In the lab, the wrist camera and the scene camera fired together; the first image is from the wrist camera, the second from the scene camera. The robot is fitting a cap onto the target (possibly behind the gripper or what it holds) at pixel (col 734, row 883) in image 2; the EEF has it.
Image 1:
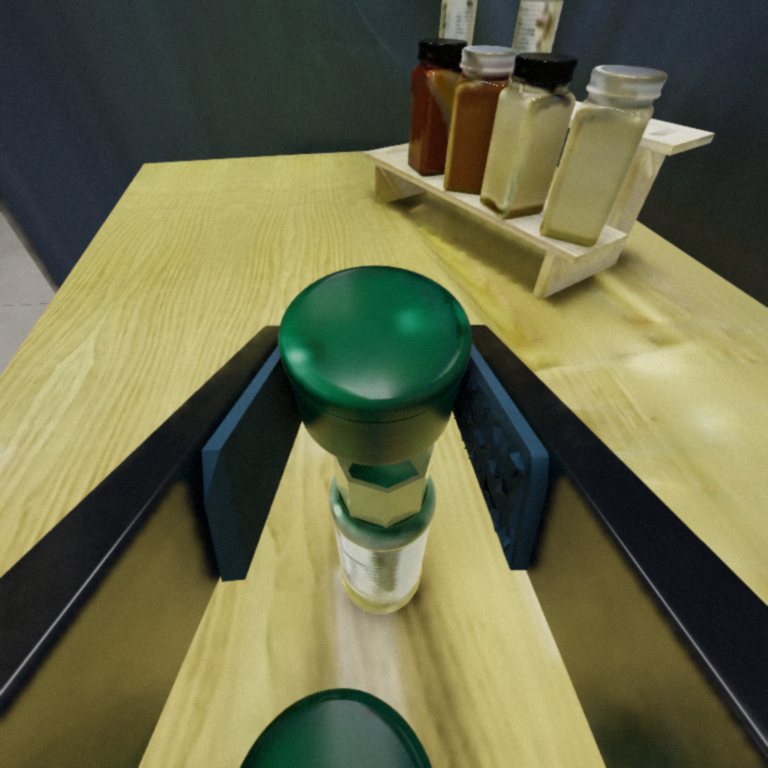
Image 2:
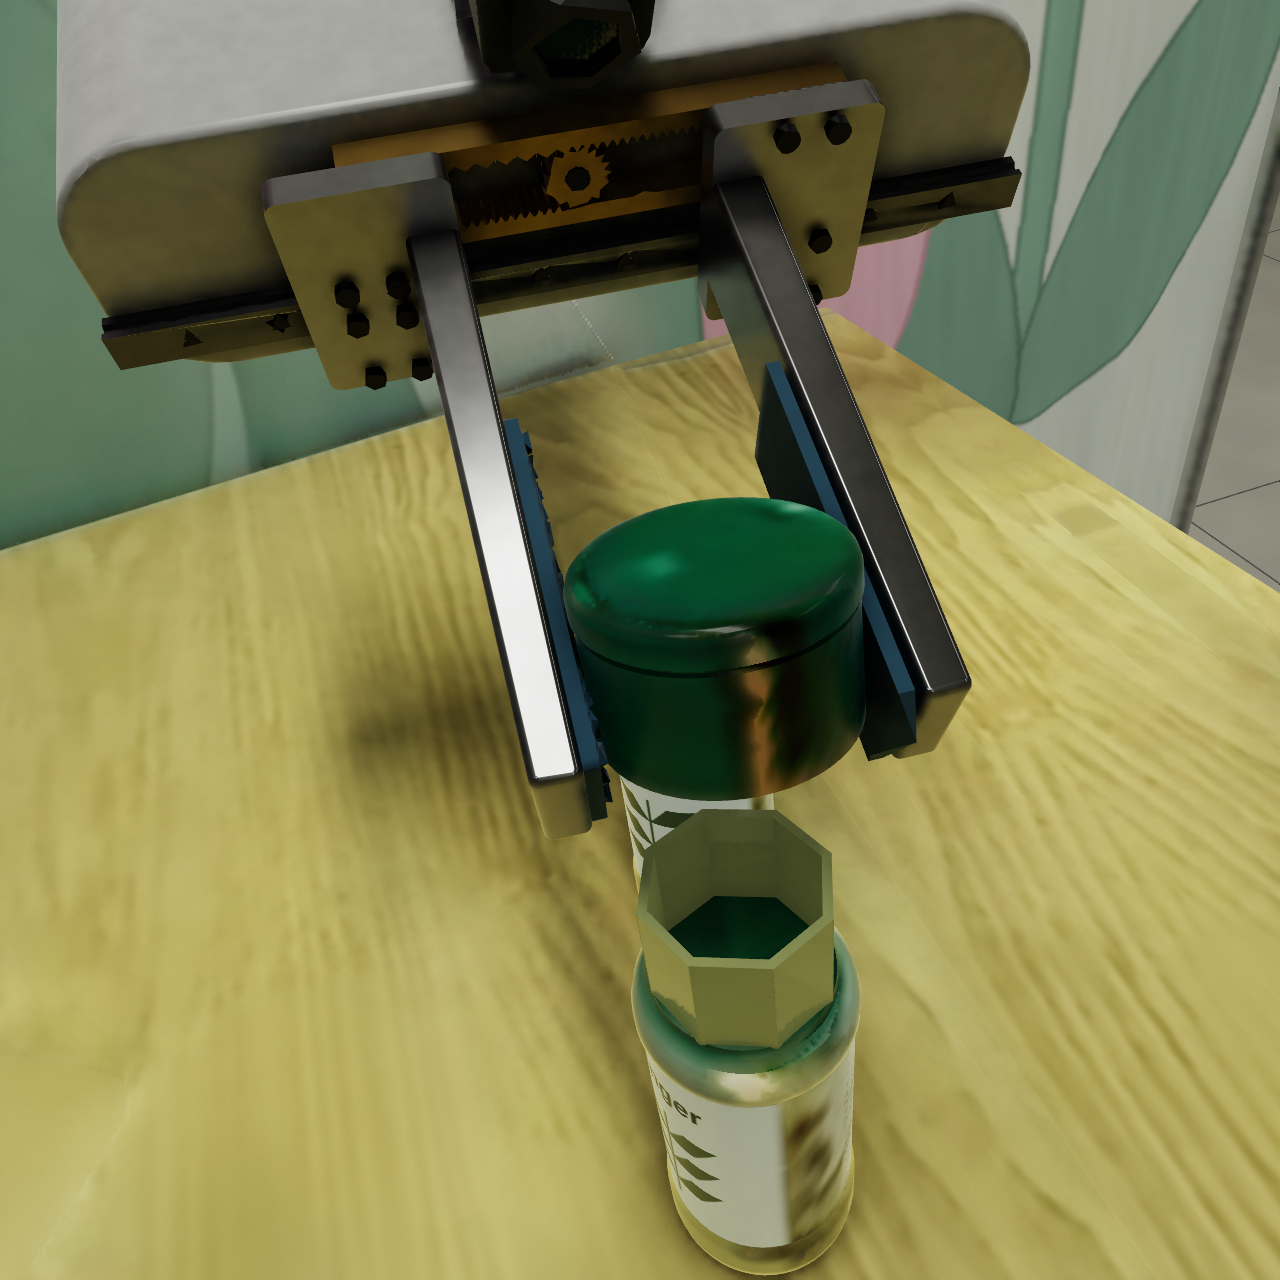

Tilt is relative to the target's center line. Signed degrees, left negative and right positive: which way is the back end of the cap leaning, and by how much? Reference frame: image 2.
-2°
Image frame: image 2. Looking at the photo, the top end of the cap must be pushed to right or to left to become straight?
right
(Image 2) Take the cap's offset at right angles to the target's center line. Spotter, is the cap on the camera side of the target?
No
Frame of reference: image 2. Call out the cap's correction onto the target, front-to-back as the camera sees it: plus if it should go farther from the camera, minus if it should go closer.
-5.8 mm
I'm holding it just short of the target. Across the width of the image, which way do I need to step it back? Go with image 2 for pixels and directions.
To the left.
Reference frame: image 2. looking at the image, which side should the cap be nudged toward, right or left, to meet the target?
left
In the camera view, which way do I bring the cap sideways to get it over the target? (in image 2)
To the left
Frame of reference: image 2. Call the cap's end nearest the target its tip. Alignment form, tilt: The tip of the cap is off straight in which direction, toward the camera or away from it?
The tip is off straight by 9° toward the camera.
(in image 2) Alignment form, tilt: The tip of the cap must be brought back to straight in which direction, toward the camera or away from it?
The tip must be brought back 9° away from the camera.
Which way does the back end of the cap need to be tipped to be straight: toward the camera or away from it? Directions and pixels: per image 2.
The back end needs to be tipped toward the camera.
